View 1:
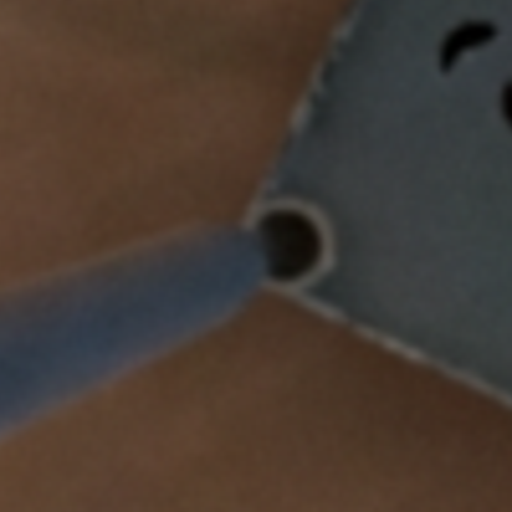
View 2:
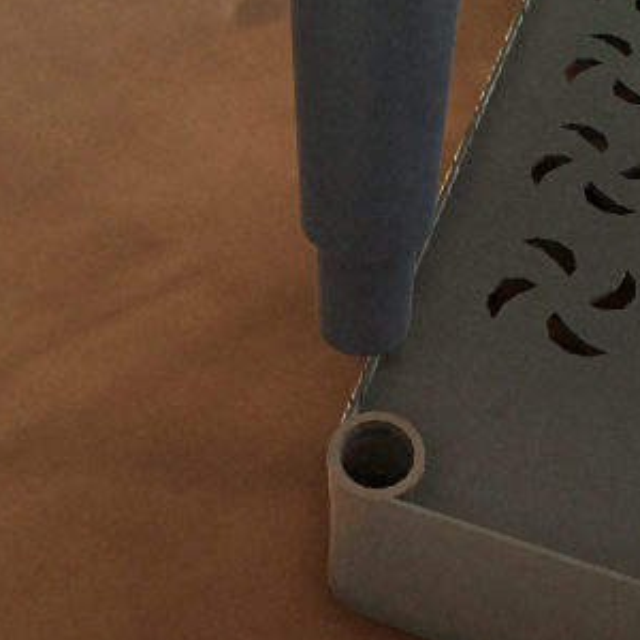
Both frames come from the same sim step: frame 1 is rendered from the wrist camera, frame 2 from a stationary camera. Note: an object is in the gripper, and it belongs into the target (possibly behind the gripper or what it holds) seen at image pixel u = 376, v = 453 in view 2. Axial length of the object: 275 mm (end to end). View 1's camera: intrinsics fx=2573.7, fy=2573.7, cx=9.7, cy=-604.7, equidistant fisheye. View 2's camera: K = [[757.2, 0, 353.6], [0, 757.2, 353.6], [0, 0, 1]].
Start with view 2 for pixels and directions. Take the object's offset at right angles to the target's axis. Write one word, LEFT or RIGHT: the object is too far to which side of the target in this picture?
LEFT
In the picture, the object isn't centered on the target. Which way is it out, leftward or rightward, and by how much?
Leftward, 3 mm
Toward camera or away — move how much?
3 mm toward the camera.
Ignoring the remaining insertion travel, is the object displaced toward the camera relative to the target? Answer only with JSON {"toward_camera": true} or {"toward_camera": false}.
{"toward_camera": false}
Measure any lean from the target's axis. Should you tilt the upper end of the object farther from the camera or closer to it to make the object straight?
closer
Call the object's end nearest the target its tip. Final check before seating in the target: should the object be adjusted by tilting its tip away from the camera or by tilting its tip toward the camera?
It should be adjusted by tilting its tip 6° away from the camera.
